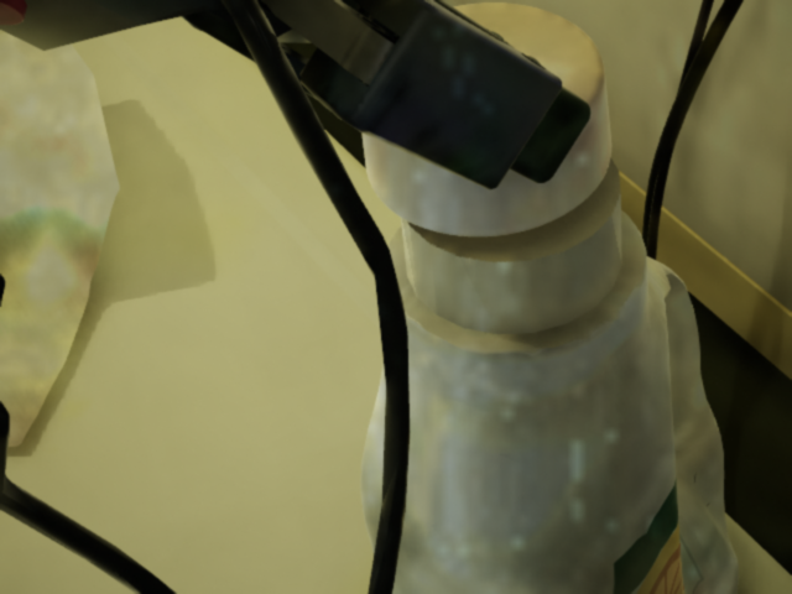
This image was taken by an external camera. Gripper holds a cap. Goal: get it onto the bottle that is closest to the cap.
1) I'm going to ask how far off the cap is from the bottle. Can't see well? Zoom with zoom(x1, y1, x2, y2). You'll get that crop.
zoom(310, 0, 720, 410)
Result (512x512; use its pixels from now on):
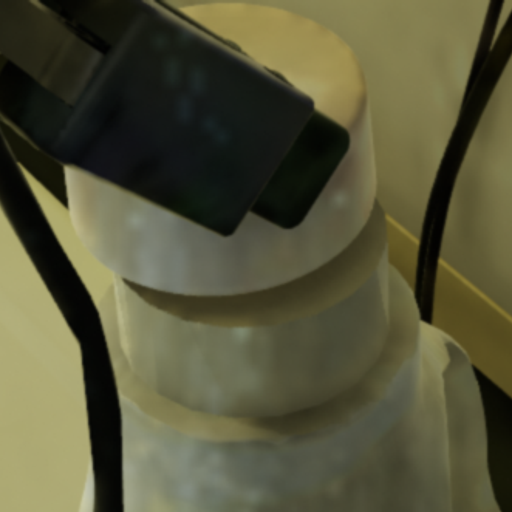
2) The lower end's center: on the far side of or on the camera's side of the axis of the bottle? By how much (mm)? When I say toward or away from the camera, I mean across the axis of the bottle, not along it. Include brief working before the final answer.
Lower end at (222, 197), bottle at (247, 233)
Gap along the axis ≈ 3.3 mm
Pushed straight on, it lands at (223, 209)
Its miss has a component of 25.5 px away from the camera
Scale that way ≈ 3.21 px/mm
Offset = 25.5 / 3.21 = 7.9 mm
Answer: far side, 7.9 mm
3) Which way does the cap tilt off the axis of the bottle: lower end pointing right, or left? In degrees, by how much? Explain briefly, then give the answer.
Lower end at (222, 197)
10 mm back along its center line: (218, 158)
If it were straight, that would be at (219, 158)
The difference has a component of 1.2 px left
At about 5.05 px/mm, that's 1.2 / 5.05 = 0.2 mm
Its tail end leans asin(0.2 / 10) = 1° that way, so its lower end points right
Answer: right, 1°
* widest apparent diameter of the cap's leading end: 306 px
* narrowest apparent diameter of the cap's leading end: 195 px
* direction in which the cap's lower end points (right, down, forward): [0.11, 0.72, 0.68]
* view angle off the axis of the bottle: 50°
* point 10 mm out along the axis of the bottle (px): (245, 195)
